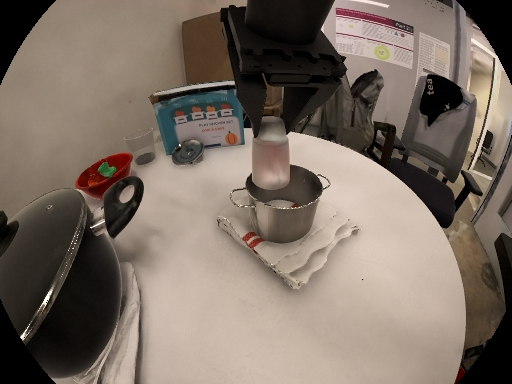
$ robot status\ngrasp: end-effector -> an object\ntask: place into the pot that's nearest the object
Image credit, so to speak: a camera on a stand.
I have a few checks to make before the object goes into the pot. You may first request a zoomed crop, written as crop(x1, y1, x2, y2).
crop(150, 80, 340, 270)
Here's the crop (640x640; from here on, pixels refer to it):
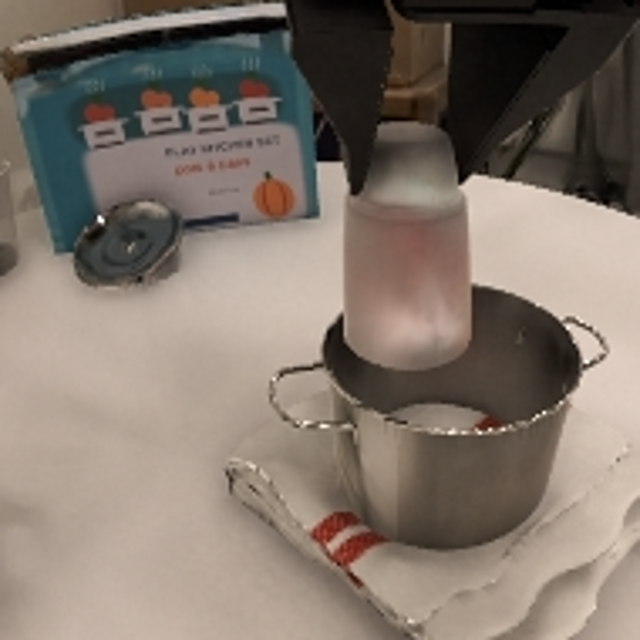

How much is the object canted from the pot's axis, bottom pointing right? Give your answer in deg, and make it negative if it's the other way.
-1

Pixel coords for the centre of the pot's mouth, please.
(452, 346)

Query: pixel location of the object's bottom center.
(407, 332)

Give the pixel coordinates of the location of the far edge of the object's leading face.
(410, 299)

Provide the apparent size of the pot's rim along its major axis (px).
251 px

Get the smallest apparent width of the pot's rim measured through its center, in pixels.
142 px

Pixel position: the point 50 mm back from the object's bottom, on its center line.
(411, 201)

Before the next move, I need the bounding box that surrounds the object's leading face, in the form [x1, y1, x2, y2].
[343, 299, 470, 371]

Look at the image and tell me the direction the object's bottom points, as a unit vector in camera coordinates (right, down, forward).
[0.02, 0.78, 0.62]

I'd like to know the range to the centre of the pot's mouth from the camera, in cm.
23.3 cm

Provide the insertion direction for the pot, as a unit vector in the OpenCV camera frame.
[0.03, 0.80, 0.59]

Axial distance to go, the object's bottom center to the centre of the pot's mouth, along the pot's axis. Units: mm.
5.8 mm

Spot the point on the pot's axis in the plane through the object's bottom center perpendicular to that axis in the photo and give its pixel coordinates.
(453, 332)

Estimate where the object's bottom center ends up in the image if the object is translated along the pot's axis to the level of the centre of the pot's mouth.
(406, 345)
